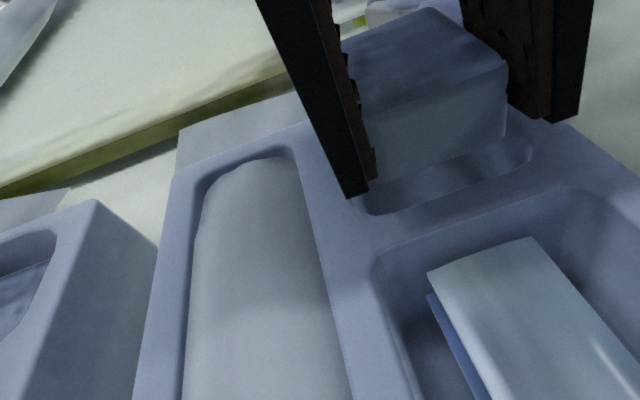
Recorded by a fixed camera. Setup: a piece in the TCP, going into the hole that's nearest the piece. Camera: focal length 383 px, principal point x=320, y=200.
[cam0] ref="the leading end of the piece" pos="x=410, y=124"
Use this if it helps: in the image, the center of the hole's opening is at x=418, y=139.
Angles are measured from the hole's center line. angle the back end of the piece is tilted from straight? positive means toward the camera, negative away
+2.3°

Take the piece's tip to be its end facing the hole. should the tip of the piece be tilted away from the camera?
no

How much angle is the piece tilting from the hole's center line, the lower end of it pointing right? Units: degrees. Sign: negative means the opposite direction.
-1.2

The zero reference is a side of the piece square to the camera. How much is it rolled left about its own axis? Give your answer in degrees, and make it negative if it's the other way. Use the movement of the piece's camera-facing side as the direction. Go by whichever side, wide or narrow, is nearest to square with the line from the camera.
-16.6

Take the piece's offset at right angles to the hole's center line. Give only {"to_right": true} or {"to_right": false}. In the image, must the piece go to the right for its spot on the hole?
{"to_right": true}

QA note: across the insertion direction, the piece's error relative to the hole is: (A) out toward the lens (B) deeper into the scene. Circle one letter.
B

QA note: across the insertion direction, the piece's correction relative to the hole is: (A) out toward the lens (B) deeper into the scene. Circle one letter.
A

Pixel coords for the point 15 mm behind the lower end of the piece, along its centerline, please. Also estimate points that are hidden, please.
x=401, y=63

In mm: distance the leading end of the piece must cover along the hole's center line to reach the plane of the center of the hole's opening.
3.5 mm

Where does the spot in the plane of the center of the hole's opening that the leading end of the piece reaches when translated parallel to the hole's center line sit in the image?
x=413, y=137

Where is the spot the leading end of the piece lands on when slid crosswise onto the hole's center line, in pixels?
x=415, y=127
